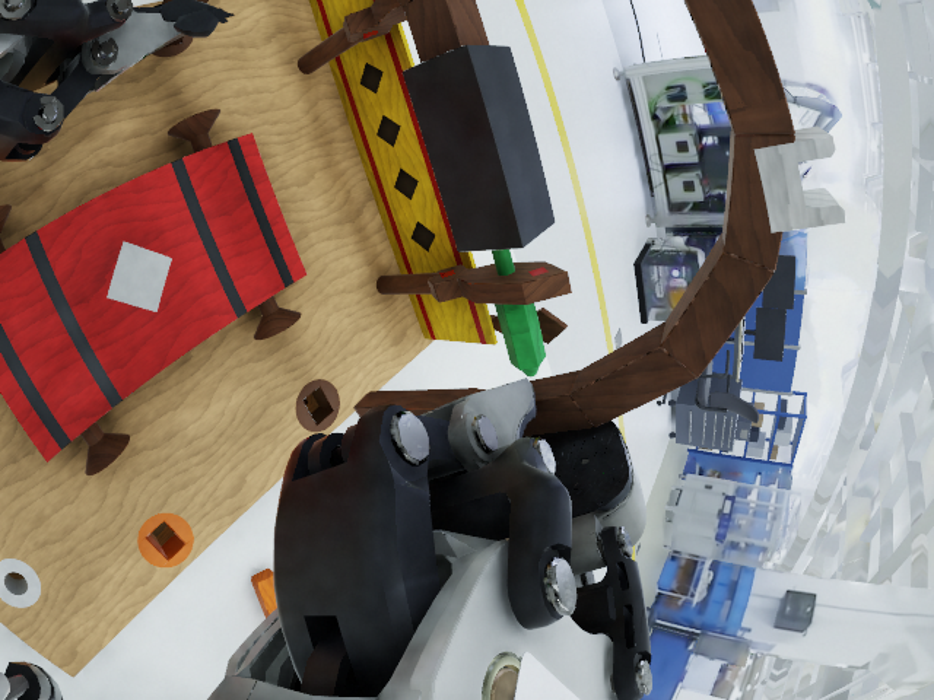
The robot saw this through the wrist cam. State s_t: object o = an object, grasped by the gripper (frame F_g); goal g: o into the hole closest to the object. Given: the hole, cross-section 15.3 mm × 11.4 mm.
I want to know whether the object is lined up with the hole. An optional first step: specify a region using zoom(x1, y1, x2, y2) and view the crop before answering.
zoom(260, 310, 410, 460)
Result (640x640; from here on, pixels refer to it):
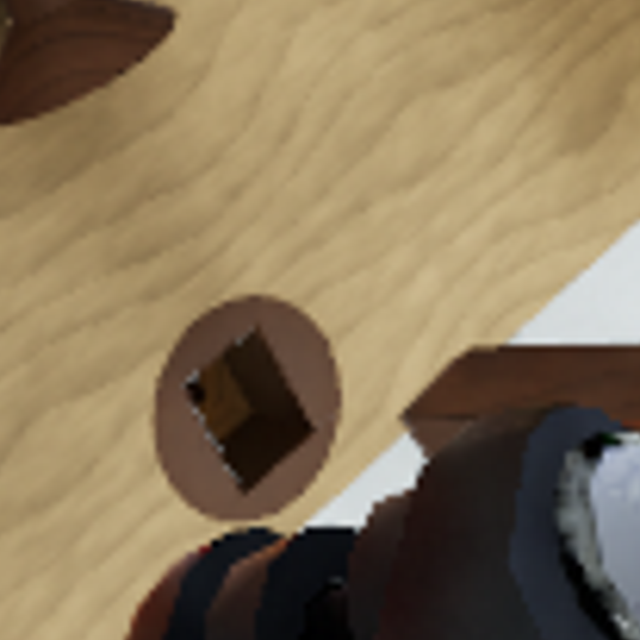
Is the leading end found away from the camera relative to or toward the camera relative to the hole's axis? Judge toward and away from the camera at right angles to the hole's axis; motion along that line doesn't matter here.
Toward
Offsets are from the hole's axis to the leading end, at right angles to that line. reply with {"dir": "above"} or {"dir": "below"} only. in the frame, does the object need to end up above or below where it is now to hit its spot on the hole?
{"dir": "below"}
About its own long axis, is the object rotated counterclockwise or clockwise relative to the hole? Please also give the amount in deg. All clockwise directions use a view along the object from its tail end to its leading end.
Counterclockwise, 4°
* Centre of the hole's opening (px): [249, 410]
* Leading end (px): [454, 436]
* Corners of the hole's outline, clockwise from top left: [186, 387], [257, 328], [310, 432], [243, 490]
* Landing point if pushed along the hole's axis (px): [225, 367]
